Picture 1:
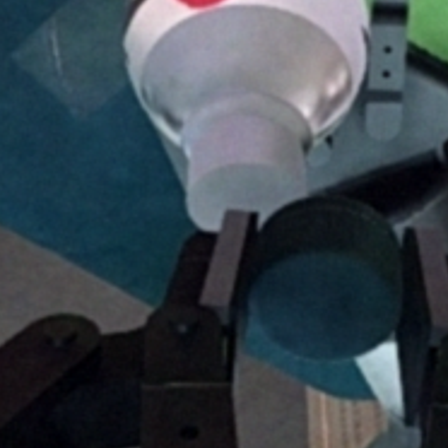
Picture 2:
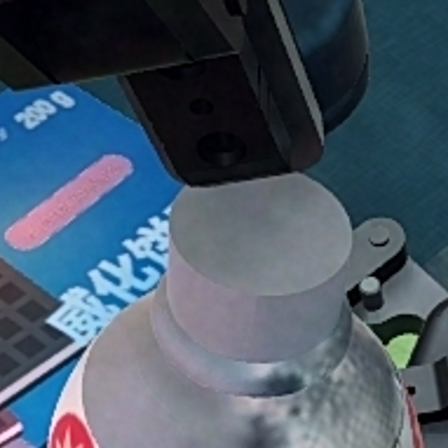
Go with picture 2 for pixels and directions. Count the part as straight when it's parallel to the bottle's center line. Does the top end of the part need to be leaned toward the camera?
No
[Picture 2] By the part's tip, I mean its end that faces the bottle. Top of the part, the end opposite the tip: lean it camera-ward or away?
Away
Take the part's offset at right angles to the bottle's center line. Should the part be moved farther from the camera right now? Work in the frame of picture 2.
No
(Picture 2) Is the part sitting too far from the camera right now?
Yes
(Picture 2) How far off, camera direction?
17.0 mm too far from the camera.
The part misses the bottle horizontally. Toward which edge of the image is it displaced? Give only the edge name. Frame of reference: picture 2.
left
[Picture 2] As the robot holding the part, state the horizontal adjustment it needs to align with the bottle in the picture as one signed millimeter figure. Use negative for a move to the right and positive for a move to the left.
-2.1 mm
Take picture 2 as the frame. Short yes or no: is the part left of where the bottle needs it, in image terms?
Yes
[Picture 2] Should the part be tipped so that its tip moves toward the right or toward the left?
Its tip should move toward the left.
